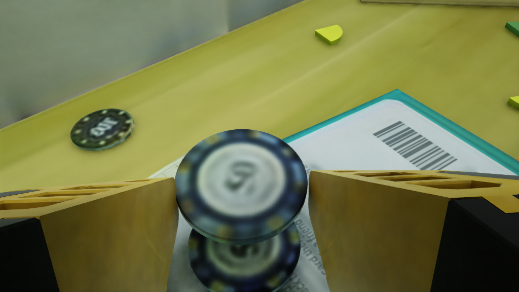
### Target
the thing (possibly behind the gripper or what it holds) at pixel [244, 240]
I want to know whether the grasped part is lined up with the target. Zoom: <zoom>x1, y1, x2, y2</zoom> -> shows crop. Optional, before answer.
<zoom>80, 22, 350, 292</zoom>
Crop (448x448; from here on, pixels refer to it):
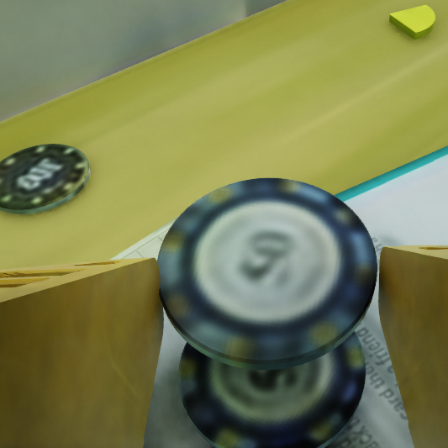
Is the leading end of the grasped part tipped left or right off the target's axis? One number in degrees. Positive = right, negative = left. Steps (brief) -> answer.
Leading end at [267, 267]
10 mm back along its center line: [266, 236]
If it were straight, that would be at [265, 230]
The difference has a component of 0.5 px right
At about 5.8 px/mm, that's 0.5 / 5.8 = 0.1 mm
Its top leans asin(0.1 / 10) = 1° that way, so its leading end points left
So: -1
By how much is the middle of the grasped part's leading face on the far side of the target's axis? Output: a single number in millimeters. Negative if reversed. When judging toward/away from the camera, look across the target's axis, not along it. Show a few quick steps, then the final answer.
Leading end at [267, 267], target at [272, 362]
Gap along the axis ≈ 26.5 mm
Pushed straight on, it lands at [273, 345]
Its miss has a component of 16.8 px away from the camera
Scale that way ≈ 4.08 px/mm
Offset = 16.8 / 4.08 = 4.1 mm
So: +4.1
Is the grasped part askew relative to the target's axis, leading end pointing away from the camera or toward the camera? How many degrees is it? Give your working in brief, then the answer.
If it were straight, the grasped part would be seen about 40° from end-on
It's seen about 33° from end-on
Its top leans 40 - 33 = 7° toward the camera, so its leading end points away from the camera
So: away, 7°
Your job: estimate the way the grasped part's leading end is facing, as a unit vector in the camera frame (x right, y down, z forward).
[-0.01, 0.63, 0.78]
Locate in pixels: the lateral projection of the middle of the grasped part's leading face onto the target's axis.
[266, 285]
